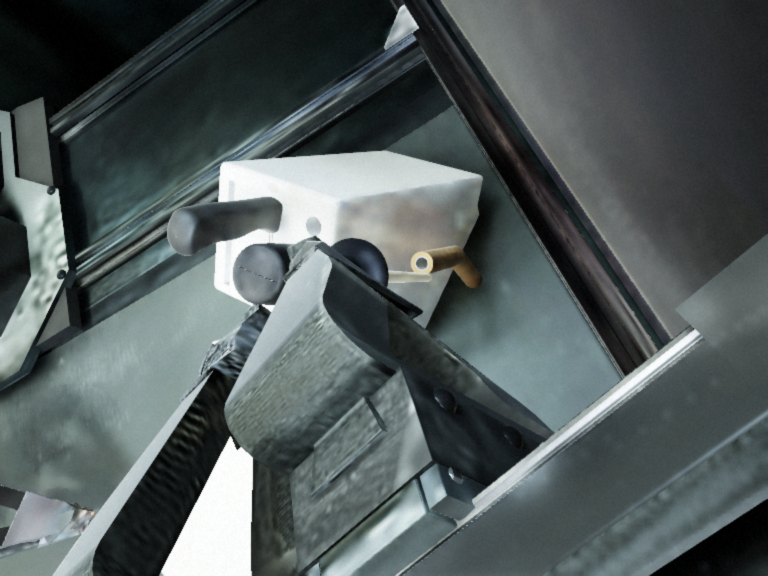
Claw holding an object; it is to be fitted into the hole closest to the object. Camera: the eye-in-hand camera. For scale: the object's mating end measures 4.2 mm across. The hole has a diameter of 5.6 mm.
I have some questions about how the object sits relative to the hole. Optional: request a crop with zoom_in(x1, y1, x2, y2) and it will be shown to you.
zoom_in(380, 200, 480, 300)
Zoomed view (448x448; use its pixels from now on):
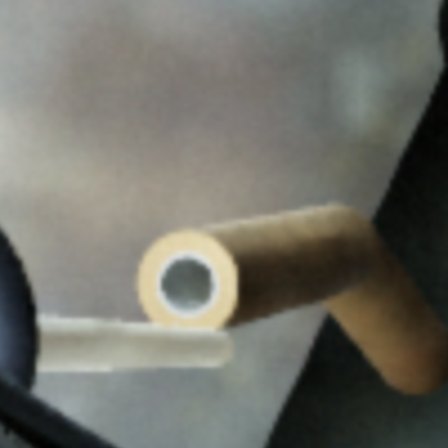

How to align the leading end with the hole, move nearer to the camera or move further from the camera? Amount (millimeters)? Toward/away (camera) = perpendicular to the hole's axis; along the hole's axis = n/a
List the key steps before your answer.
Leading end at [219, 347], hole at [187, 284]
Gap along the axis ≈ 2.6 mm
Pushed straight in, it lands at [227, 345]
Its miss has a component of 22.8 px nearer to the camera
Scale that way ≈ 9.43 px/mm
Offset = 22.8 / 9.43 = 2.4 mm
So: Further, 2.4 mm

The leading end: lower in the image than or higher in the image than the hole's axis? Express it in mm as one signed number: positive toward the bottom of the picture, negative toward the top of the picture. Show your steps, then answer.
Leading end at [219, 347], hole at [187, 284]
Gap along the axis ≈ 2.6 mm
Pushed straight in, it lands at [227, 345]
Its miss has a component of 68.8 px toward the bottom of the picture
Scale that way ≈ 9.97 px/mm
Offset = 68.8 / 9.97 = 6.9 mm
So: 6.9

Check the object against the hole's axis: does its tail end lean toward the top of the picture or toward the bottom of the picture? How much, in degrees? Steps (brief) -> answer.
Leading end at [219, 347]
50 mm back along its center line: [32, 343]
If it were straight, that would be at [24, 409]
The difference has a component of 61.0 px toward the top of the picture
At about 12.32 px/mm, that's 61.0 / 12.32 = 5.0 mm
Its tail end leans asin(5.0 / 50) = 6° that way, so its leading end points toward the bottom of the picture
So: Up, 6°

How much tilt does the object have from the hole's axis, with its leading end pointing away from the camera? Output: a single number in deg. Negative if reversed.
2

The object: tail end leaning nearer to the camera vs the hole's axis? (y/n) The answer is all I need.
Yes
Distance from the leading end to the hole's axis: 7.3 mm
